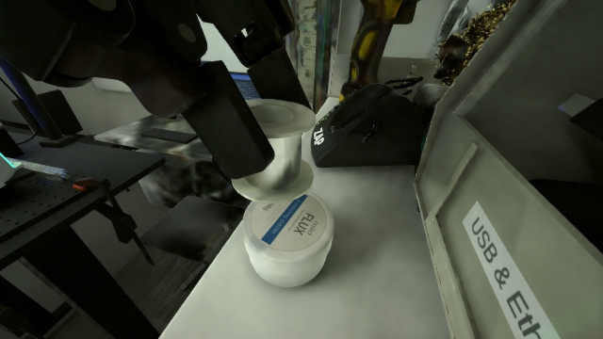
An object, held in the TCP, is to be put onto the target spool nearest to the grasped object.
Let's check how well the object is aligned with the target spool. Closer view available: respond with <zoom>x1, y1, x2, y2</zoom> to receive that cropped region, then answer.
<zoom>180, 60, 410, 290</zoom>
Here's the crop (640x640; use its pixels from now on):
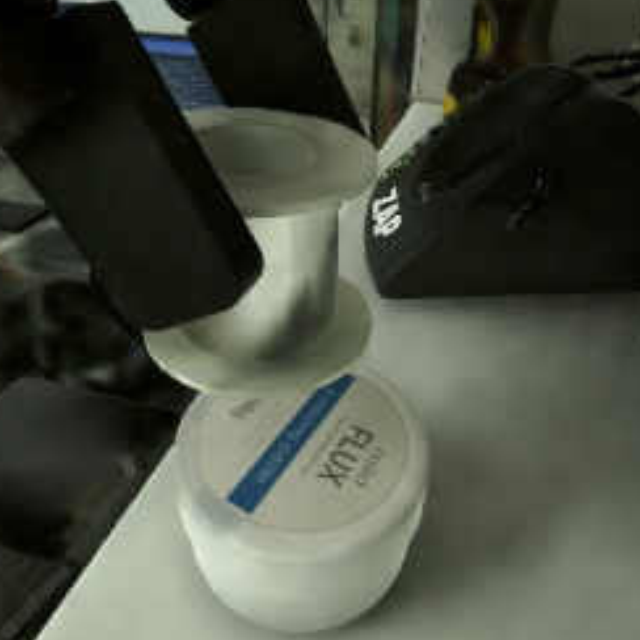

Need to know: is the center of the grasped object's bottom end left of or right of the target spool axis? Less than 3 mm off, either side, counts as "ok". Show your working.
Bottom at (259, 318), target spool at (302, 433)
Gap along the axis ≈ 30.2 mm
Pushed straight on, it lands at (266, 432)
Its miss has a component of 35.7 px left
Scale that way ≈ 4.61 px/mm
Offset = 35.7 / 4.61 = 7.7 mm
Answer: Left

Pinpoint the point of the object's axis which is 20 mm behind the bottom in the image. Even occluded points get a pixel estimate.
(255, 222)

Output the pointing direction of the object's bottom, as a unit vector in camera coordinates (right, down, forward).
[-0.04, 0.83, 0.56]

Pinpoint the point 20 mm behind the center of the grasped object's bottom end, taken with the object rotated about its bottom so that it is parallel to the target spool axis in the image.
(252, 222)
